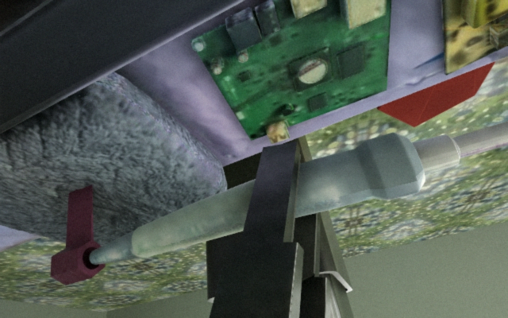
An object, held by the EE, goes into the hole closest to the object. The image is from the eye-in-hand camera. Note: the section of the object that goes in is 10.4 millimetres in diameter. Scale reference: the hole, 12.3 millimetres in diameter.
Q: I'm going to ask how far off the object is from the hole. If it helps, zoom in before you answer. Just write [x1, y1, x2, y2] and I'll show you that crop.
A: [60, 210, 160, 310]
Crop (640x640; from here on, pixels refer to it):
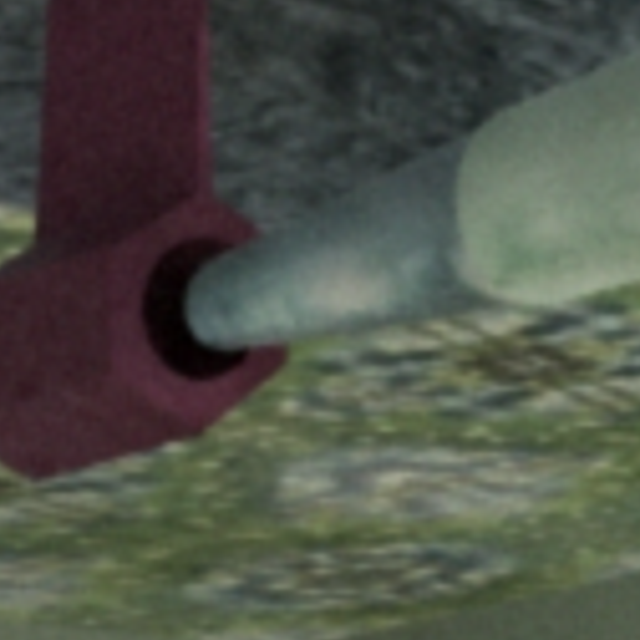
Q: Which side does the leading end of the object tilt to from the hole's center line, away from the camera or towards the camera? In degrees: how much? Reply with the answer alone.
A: away, 3.6°
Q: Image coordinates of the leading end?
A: (223, 303)
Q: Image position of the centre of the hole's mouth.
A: (204, 307)
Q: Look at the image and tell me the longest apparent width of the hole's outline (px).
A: 144 px
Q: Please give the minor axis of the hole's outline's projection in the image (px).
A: 118 px
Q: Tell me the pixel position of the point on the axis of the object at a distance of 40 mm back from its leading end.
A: (581, 193)
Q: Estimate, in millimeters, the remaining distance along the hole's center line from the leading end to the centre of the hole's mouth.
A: 2.1 mm
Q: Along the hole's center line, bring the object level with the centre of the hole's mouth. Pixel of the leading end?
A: (205, 309)
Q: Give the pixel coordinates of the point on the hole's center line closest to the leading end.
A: (222, 301)
